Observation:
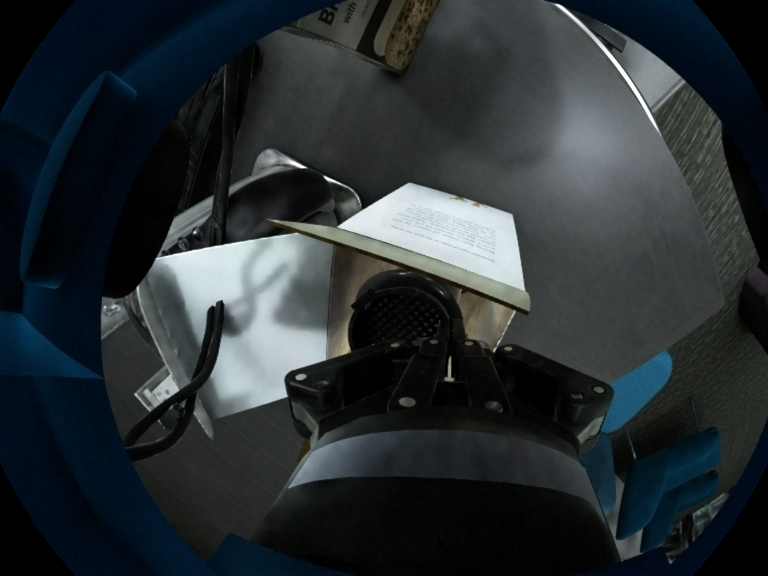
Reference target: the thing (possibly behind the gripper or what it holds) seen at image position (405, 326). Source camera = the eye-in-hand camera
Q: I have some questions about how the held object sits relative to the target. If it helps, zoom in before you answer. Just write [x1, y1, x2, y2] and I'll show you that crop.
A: [300, 230, 510, 440]
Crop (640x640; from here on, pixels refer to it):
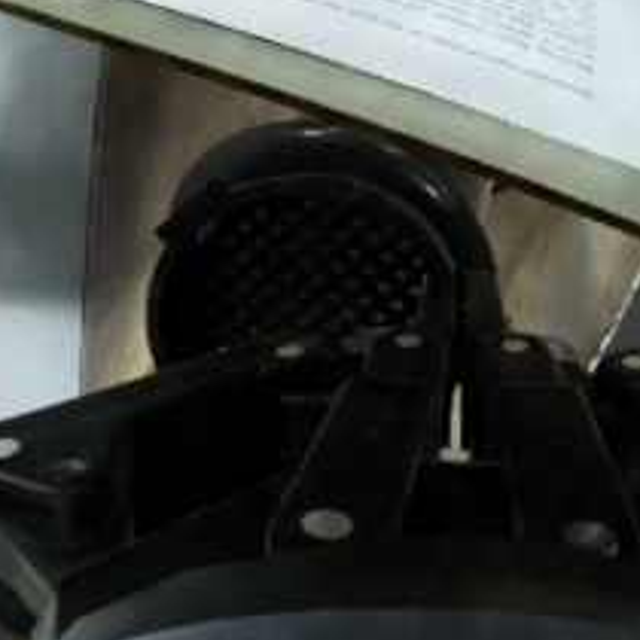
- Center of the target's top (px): [322, 293]
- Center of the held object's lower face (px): [319, 306]
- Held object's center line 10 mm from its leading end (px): [305, 325]
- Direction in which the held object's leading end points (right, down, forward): [0.35, -0.27, 0.90]
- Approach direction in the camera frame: [0.35, -0.49, 0.80]
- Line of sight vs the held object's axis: 30 degrees
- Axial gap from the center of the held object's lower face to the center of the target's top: 11.9 mm
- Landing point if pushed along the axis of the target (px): [334, 275]
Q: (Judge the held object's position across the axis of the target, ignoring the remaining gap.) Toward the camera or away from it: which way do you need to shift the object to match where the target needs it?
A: Away
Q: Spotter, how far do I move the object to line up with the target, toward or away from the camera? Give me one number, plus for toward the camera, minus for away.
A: -6.7 mm
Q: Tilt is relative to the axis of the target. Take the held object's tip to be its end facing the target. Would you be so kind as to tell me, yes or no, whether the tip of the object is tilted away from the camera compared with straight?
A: Yes
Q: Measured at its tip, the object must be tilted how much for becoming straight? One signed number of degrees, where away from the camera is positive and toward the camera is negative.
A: -13°
